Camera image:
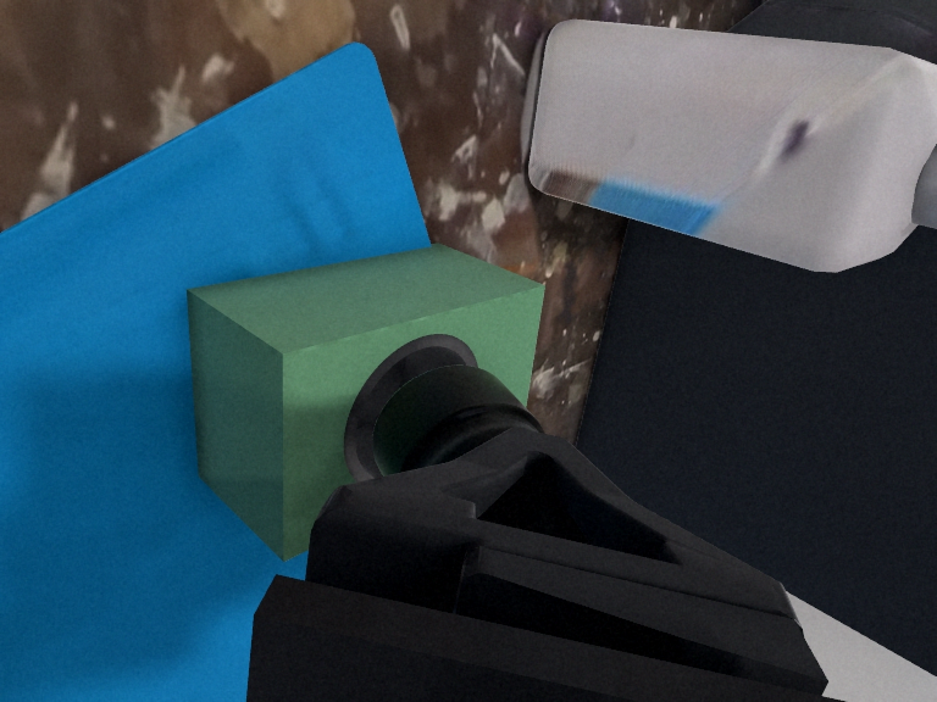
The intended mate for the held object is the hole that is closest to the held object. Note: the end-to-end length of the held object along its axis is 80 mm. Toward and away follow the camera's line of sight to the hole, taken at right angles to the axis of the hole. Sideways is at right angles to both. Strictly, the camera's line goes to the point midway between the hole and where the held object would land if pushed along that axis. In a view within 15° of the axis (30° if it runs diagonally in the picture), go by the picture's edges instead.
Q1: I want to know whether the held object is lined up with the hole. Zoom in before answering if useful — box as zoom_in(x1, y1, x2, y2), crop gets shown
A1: zoom_in(240, 240, 660, 660)
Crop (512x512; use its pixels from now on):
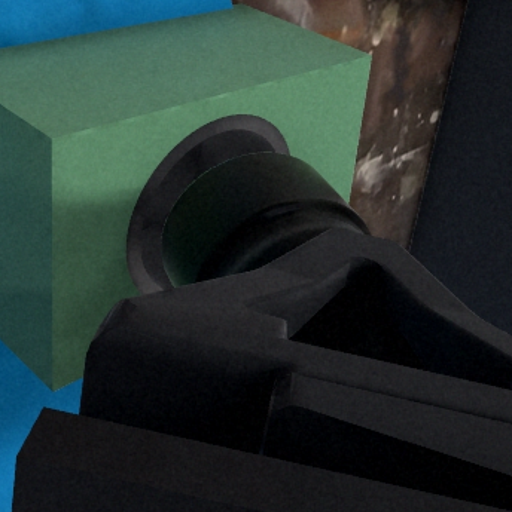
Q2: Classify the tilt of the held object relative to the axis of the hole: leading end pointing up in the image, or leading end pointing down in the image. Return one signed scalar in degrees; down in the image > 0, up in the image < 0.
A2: -14
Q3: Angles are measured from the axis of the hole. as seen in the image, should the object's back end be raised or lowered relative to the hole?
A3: it should be raised.
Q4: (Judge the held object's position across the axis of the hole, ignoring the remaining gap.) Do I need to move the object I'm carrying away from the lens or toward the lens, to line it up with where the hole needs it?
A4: I need to move it away from the lens.
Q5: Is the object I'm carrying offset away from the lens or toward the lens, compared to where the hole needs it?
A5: It's offset toward the lens.
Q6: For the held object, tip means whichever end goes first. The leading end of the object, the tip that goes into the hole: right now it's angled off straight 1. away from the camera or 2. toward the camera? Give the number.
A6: 1
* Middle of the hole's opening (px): (215, 212)
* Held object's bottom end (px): (248, 229)
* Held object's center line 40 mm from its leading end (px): (321, 332)
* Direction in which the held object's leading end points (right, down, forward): [-0.40, -0.44, 0.80]
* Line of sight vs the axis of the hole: 51°
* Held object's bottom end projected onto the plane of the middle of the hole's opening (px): (209, 205)
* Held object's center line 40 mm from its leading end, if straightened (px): (375, 309)
